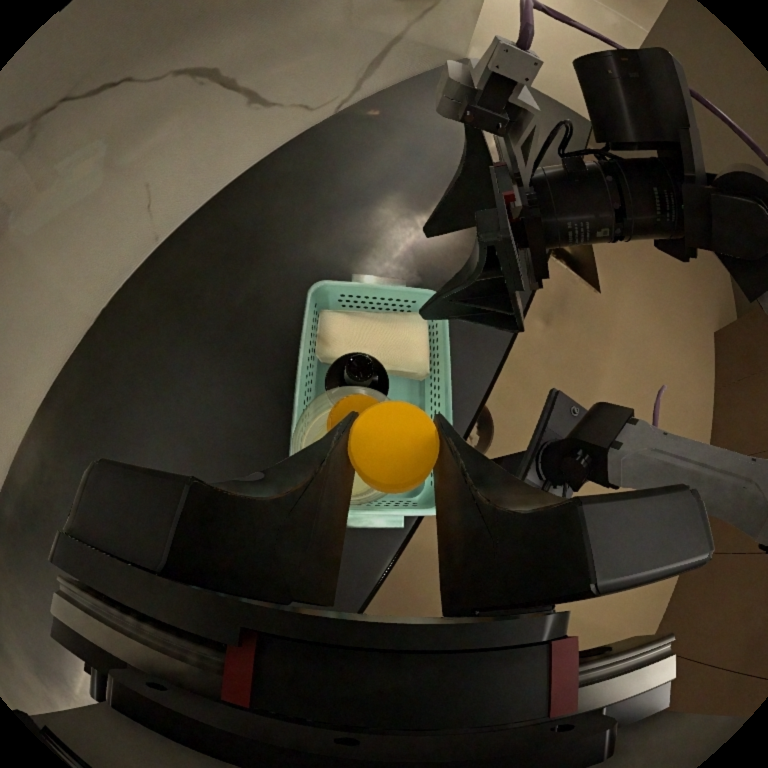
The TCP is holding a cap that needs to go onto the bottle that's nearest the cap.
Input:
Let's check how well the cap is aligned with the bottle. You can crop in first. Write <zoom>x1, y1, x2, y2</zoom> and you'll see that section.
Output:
<zoom>310, 370, 520, 580</zoom>
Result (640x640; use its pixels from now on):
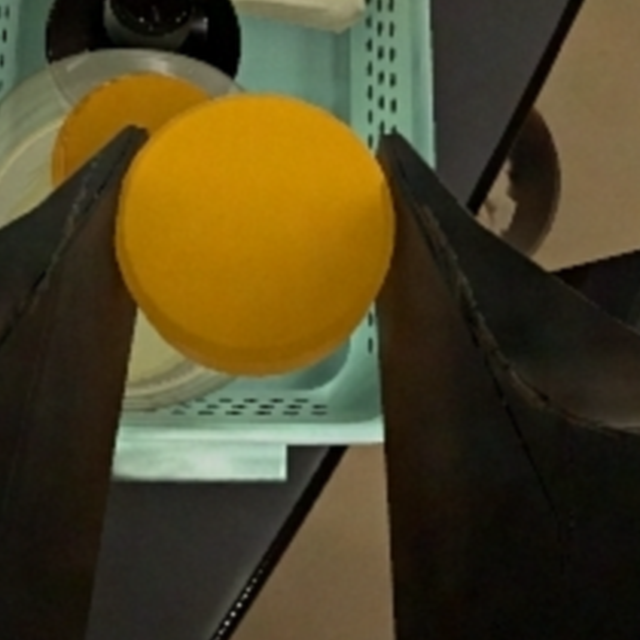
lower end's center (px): (255, 251)
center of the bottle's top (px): (151, 159)
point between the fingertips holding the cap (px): (260, 120)
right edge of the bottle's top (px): (240, 161)
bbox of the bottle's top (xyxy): [62, 73, 239, 247]
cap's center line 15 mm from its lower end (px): (253, 220)

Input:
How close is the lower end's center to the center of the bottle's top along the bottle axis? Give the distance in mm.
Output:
Can't tell exactly from nearly end-on: roughly 12 to 29 mm. A side view would help.
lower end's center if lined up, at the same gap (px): (163, 124)
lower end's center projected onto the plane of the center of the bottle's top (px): (230, 267)
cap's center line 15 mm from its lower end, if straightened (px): (276, 237)

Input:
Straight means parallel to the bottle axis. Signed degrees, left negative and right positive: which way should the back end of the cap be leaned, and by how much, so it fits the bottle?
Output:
+10°

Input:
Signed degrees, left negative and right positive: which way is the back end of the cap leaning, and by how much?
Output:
-10°

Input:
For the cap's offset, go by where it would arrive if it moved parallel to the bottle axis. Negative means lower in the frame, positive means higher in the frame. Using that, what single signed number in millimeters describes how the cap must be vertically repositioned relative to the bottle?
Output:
+16.4 mm

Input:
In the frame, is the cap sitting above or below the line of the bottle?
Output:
Below

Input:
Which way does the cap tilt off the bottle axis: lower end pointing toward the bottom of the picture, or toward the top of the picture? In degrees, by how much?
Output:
down, 8°

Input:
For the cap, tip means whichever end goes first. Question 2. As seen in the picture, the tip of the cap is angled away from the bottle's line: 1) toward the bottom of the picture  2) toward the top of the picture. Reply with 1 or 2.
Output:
1
